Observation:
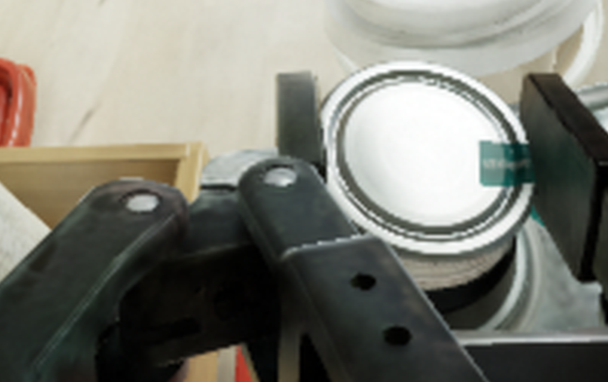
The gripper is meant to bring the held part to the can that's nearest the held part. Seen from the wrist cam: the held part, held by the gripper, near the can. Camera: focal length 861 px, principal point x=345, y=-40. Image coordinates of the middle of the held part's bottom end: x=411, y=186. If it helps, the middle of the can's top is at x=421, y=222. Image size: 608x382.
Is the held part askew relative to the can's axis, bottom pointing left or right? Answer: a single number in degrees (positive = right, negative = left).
-12

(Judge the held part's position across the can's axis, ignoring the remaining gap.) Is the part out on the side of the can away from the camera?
Yes

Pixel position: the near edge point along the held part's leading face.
x=415, y=293

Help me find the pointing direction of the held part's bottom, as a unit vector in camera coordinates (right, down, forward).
[-0.14, 0.71, 0.69]

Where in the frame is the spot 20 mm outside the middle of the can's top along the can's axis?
x=419, y=166

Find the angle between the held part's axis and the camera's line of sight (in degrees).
33°

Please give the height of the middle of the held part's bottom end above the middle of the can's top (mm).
9.5 mm

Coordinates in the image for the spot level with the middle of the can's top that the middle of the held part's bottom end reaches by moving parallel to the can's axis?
x=413, y=211

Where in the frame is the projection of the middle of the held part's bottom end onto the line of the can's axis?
x=420, y=197

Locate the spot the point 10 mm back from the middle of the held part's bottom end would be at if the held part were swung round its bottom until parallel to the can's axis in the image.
x=410, y=156
